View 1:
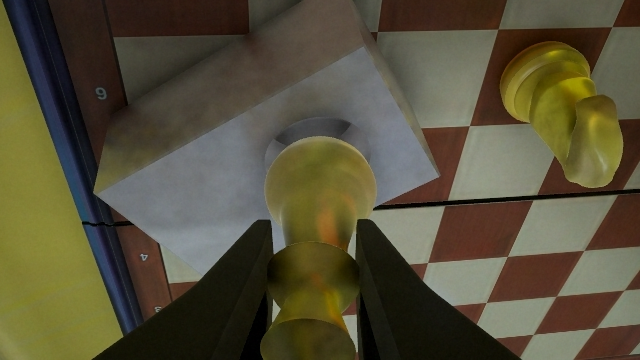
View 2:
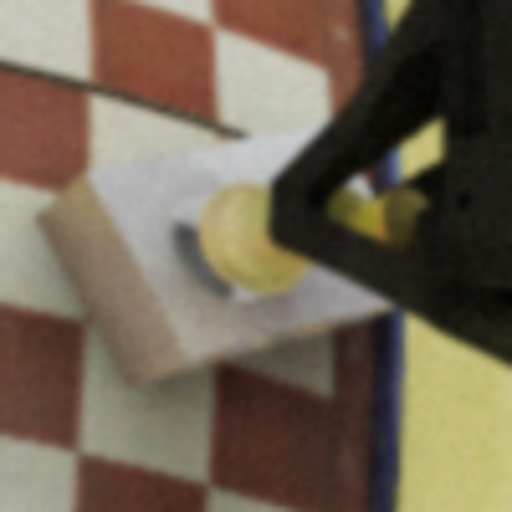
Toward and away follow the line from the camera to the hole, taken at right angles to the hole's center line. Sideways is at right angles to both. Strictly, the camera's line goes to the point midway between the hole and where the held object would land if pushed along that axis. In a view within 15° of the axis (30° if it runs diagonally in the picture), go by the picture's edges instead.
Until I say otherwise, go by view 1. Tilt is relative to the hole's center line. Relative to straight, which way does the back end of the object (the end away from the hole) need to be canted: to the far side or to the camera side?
Far side
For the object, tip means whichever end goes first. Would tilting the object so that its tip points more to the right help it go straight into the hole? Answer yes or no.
no
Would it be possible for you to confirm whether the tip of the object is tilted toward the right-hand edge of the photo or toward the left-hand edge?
It is tilted toward the right-hand edge.
